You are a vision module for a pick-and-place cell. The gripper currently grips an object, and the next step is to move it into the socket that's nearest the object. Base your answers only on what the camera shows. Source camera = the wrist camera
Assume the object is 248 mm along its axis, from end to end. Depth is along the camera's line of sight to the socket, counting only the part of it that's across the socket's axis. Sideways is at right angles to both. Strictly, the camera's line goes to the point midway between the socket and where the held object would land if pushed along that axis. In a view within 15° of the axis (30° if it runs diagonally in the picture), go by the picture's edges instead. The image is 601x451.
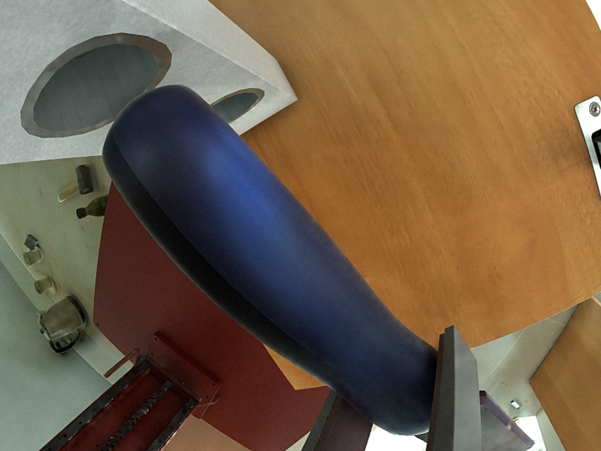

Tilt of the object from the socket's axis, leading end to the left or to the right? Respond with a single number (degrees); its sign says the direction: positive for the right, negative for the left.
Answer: -14.8

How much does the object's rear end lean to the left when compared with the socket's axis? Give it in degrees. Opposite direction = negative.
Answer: -14.8

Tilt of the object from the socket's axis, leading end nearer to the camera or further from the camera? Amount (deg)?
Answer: Nearer, 5.2°

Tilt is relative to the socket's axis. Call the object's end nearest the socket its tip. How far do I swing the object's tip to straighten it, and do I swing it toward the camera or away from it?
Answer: 5.2°, away from the camera

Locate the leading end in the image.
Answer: (133, 108)

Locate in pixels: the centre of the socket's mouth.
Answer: (96, 92)

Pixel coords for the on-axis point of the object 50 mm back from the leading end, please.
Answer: (268, 263)

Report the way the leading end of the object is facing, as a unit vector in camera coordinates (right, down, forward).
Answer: [-0.61, -0.74, -0.28]

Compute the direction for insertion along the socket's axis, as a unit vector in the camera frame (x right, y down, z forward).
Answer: [-0.48, -0.87, -0.08]

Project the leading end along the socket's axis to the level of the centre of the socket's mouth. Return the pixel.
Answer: (122, 79)

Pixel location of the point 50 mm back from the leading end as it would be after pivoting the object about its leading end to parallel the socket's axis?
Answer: (231, 300)
